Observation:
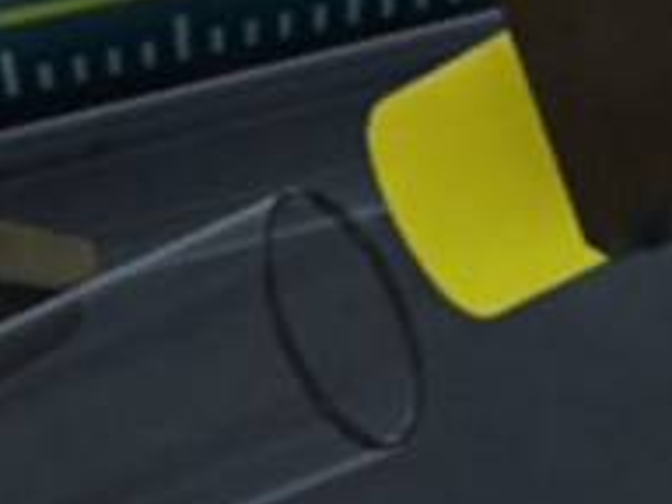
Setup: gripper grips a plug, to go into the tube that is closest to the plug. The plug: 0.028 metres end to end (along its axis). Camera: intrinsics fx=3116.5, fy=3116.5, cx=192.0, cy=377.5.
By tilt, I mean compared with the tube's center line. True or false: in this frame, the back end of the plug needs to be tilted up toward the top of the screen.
False
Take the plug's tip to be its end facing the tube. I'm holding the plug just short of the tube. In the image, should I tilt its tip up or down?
Up
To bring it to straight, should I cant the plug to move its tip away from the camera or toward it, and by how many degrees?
Tip away from the camera, 5°
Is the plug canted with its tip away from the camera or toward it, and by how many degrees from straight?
Tip toward the camera, 5°
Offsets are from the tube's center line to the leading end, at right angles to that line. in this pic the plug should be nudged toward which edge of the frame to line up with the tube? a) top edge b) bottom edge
b
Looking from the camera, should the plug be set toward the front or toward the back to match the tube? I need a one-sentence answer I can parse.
It should be set toward the front.
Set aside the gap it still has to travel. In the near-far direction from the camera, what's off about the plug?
It's too far from the camera.
